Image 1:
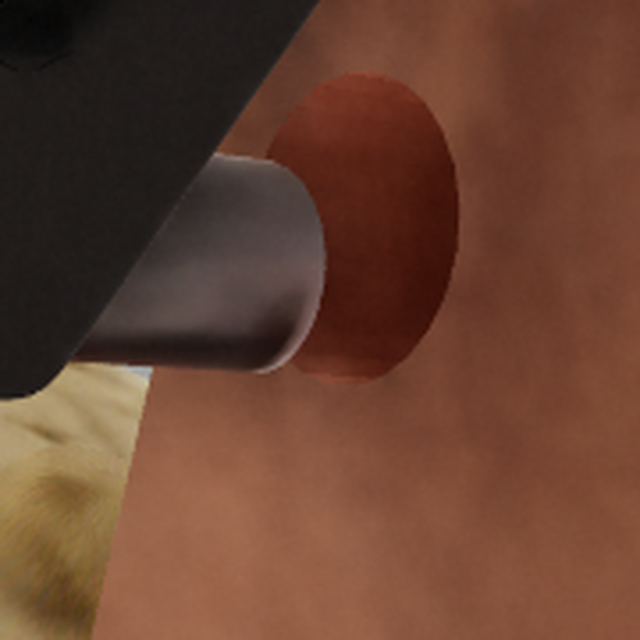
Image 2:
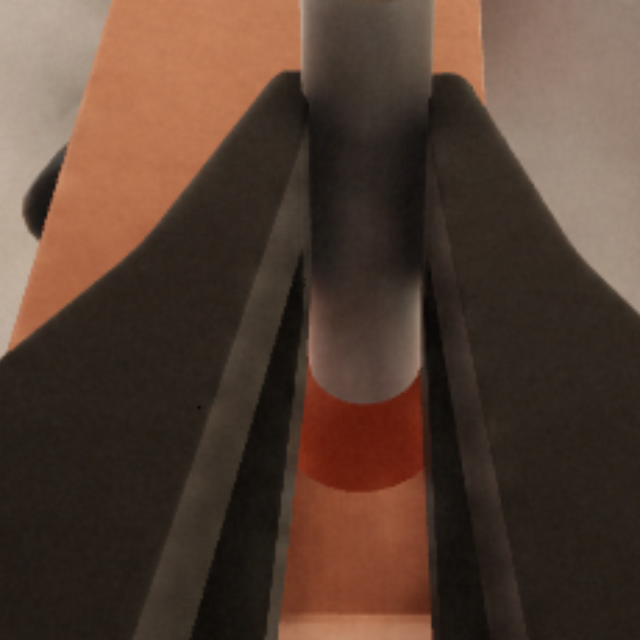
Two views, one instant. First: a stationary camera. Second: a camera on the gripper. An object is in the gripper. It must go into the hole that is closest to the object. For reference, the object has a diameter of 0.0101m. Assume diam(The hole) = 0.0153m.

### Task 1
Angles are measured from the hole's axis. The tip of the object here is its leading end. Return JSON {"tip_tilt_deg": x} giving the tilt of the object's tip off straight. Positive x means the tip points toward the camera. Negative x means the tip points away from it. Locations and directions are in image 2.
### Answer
{"tip_tilt_deg": 2}
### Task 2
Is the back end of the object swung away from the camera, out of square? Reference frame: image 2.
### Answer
Yes
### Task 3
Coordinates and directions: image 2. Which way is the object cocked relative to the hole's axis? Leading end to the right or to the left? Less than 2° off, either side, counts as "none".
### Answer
none
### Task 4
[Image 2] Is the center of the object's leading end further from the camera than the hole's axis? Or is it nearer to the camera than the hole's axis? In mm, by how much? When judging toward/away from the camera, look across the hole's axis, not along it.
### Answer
further, 2 mm
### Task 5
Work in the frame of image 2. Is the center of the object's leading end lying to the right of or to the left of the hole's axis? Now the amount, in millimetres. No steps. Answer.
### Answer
0 mm
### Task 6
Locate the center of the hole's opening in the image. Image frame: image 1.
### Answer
(350, 228)
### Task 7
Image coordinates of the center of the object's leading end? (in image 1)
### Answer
(281, 269)
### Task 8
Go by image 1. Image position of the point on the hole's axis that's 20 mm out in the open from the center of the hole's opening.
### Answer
(6, 181)
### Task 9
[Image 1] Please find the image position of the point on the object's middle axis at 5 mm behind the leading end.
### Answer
(197, 261)
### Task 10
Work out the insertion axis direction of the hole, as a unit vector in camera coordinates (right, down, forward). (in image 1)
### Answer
[0.65, 0.00, 0.76]
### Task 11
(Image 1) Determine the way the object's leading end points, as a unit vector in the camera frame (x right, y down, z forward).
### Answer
[0.67, -0.02, 0.74]
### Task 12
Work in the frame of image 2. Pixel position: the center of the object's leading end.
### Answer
(365, 368)
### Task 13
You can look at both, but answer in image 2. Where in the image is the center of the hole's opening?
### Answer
(362, 415)
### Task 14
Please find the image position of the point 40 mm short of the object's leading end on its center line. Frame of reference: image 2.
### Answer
(367, 16)
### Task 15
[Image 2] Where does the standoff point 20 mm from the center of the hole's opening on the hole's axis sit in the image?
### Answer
(358, 265)
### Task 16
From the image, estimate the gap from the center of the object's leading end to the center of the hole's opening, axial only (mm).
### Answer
4 mm
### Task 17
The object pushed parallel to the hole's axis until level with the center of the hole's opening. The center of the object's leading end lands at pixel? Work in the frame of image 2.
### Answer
(365, 392)
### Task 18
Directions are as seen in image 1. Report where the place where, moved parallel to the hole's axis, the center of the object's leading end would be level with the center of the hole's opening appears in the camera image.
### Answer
(336, 276)
